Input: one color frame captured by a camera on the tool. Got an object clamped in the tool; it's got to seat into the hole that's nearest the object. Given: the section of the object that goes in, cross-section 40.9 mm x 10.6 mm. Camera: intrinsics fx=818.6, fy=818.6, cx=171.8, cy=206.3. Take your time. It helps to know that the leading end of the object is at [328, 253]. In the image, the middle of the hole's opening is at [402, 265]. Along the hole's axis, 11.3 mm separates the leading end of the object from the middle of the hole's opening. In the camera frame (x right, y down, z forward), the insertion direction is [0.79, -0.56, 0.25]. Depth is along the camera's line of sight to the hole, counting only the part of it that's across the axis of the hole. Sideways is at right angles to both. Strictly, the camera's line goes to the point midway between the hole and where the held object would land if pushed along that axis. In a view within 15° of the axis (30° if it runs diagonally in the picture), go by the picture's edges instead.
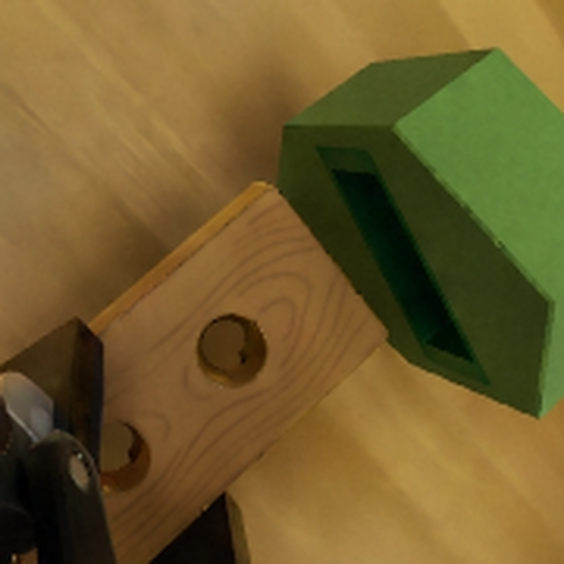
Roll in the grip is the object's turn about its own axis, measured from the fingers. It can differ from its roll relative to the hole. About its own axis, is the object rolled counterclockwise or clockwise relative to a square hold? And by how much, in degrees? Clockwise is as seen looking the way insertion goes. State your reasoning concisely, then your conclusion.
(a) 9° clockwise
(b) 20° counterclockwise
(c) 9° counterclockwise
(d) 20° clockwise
Across its leading end, its midline runs from [271, 177] to [382, 325]
Square in the fingers, that would run from [277, 179] to [374, 321]
So it's rolled about 9° counterclockwise
Final answer: c

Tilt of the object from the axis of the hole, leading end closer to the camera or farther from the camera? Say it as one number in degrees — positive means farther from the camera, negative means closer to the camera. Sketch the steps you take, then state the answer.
If it were straight, the object would be seen about 69° from end-on
It's seen about 75° from end-on
Its tail end leans 75 - 69 = 6° farther from the camera, so its leading end points closer to the camera
Final answer: -6

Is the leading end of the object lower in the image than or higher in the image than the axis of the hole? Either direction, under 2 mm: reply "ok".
higher

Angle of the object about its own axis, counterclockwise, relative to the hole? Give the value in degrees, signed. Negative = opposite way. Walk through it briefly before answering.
Across its leading end, its midline runs from [271, 177] to [382, 325]
Matched to the hole, that would run from [275, 178] to [377, 323]
So it's rolled about 6° counterclockwise
Final answer: +6
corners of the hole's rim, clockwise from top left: [331, 169], [378, 173], [474, 363], [423, 343]
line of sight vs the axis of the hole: 65°
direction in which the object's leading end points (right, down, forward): [0.75, -0.64, 0.16]
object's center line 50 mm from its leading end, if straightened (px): [132, 404]
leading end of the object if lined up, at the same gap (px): [363, 297]
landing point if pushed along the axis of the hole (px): [368, 222]
